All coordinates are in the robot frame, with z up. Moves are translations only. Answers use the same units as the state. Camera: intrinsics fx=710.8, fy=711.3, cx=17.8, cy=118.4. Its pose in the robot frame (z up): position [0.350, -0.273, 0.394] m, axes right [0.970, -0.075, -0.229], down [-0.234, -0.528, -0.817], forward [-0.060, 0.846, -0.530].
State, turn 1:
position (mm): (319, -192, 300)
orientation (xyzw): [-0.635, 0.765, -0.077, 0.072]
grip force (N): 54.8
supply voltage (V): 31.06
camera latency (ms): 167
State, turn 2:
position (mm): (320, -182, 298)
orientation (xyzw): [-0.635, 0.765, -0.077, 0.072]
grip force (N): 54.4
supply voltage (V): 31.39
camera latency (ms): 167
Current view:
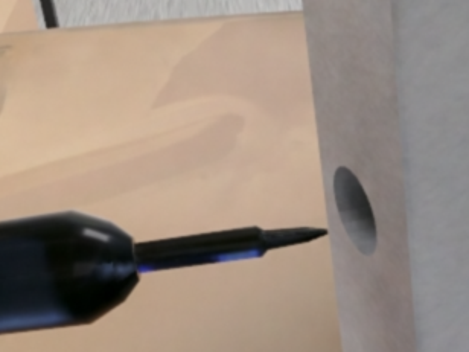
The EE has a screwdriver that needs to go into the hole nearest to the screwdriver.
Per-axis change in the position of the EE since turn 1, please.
(1, 10, -2)
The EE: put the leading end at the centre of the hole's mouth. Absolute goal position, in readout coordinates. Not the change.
(324, -181, 300)
